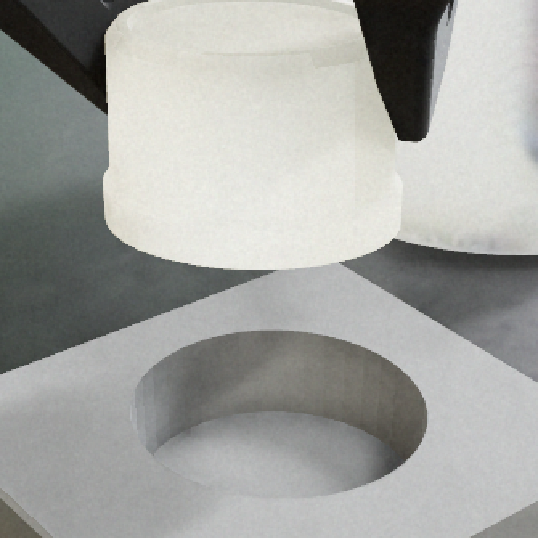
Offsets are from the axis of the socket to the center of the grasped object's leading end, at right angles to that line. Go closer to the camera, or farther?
Closer.

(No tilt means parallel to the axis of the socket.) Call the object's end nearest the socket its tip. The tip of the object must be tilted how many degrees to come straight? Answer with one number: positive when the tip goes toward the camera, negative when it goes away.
-6°

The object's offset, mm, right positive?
-3.6 mm
